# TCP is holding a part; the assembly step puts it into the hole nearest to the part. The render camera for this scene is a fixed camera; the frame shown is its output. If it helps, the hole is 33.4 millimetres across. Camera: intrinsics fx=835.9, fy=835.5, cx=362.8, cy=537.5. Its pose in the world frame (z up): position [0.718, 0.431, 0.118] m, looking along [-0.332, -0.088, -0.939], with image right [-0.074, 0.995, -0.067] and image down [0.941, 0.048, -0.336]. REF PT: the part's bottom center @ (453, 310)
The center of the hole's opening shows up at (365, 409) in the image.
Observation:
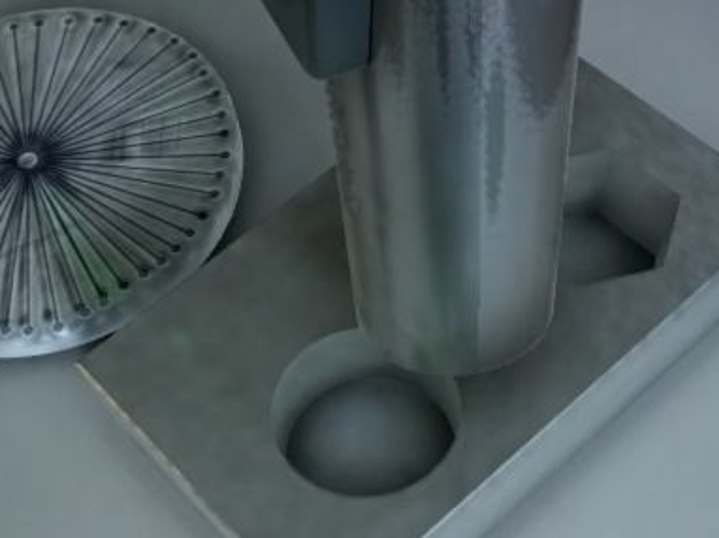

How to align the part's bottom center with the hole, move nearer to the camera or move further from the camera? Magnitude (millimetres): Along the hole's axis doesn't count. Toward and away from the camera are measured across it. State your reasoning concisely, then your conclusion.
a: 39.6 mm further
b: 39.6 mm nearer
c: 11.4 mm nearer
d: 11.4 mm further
Bottom at (453, 310), hole at (365, 409)
Gap along the axis ≈ 11.6 mm
Pushed straight in, it lands at (451, 348)
Its miss has a component of 56.5 px further from the camera
Scale that way ≈ 4.95 px/mm
Offset = 56.5 / 4.95 = 11.4 mm
So: c
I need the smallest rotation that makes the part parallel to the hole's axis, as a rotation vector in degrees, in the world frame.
[-4, 16, 0]
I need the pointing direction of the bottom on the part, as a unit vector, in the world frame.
[0.27, 0.06, -0.96]
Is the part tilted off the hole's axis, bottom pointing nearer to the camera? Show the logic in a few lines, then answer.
If it were straight, the part would be seen about 35° from end-on
It's seen about 51° from end-on
Its top leans 51 - 35 = 16° further from the camera, so its bottom points nearer to the camera
So: yes
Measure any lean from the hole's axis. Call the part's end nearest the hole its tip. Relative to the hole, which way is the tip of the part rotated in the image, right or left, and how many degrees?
Right, 2 degrees
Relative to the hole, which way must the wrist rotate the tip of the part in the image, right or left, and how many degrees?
Left, 2 degrees
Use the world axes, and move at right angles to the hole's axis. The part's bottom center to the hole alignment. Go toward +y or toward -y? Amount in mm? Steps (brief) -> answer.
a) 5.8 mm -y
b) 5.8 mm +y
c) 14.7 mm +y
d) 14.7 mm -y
Move to the right ≈ -15.6 mm, along [-0.08, 1.00, 0.00]
Move further from the camera ≈ -11.4 mm, along [-1.00, -0.08, 0.00]
y: -15.6 × 1.0 + -11.4 × -0.08 = -14.7 mm
So: d
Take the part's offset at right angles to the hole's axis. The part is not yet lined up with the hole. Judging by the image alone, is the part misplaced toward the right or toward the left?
Toward the right
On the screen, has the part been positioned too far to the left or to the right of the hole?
It has been positioned too far to the right.
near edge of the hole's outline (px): (365, 497)
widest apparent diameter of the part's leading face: 195 px
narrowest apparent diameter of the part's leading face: 127 px
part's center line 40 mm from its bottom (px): (448, 58)
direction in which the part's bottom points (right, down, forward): [0.11, 0.58, 0.81]
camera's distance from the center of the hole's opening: 14.8 cm
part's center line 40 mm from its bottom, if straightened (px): (465, 114)
